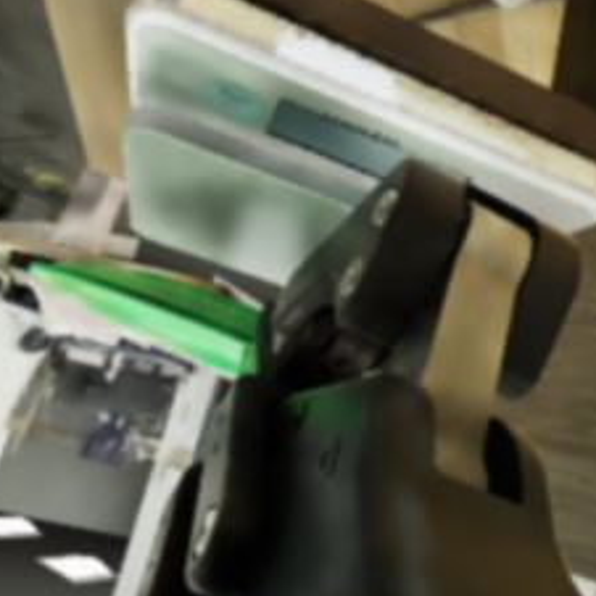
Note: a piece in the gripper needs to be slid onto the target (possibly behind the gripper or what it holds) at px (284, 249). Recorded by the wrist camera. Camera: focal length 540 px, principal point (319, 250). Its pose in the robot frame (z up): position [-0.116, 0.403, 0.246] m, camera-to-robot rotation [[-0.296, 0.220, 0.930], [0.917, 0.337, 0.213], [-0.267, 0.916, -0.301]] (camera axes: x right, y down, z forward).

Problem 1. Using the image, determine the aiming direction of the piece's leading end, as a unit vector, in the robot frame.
[-0.02, 0.11, -0.99]

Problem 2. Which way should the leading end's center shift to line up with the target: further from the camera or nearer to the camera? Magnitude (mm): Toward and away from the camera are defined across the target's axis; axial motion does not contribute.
Unclear from this view: somewhere between 8.0 mm further and 27.0 mm further. A closer look or another angle would help.

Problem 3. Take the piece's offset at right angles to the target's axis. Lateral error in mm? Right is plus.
-4.0 mm

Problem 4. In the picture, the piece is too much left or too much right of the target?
Too much left

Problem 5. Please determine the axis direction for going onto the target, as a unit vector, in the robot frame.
[0.00, 0.00, -1.00]

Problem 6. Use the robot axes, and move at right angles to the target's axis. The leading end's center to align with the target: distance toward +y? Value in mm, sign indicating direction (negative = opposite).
5.5

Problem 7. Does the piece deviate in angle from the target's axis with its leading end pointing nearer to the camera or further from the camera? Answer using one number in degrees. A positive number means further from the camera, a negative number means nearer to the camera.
0

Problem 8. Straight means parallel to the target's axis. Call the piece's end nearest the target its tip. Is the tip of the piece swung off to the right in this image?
Yes.
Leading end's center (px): (249, 330)
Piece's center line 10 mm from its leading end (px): (240, 351)
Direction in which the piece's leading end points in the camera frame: [0.37, -0.88, 0.31]
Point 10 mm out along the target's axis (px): (278, 269)
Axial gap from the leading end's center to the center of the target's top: 43.0 mm
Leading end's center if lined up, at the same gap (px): (257, 335)
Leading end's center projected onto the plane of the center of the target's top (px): (278, 241)
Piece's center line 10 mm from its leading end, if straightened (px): (242, 352)
